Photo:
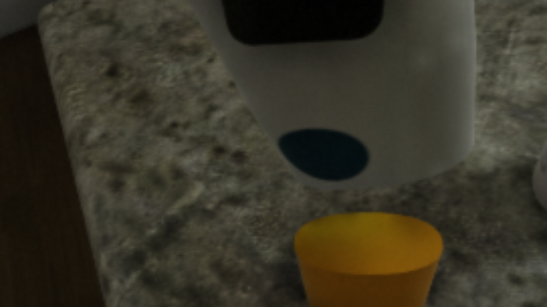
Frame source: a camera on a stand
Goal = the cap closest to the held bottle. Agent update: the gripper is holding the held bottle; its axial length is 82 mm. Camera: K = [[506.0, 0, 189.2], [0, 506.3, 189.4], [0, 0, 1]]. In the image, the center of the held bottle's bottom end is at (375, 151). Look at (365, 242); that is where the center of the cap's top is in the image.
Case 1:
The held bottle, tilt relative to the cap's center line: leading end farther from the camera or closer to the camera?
Farther

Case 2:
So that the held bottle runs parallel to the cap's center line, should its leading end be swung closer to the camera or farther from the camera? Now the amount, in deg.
Closer, 4°

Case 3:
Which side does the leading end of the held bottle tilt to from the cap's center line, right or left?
Right

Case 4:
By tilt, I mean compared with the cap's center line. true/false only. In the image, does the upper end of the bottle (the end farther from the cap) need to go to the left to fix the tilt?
false
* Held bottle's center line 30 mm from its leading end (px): (342, 48)
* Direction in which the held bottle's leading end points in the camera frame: [0.45, 0.57, 0.69]
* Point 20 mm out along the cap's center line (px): (366, 197)
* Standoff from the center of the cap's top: 36 mm
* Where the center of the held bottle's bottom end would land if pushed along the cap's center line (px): (371, 240)
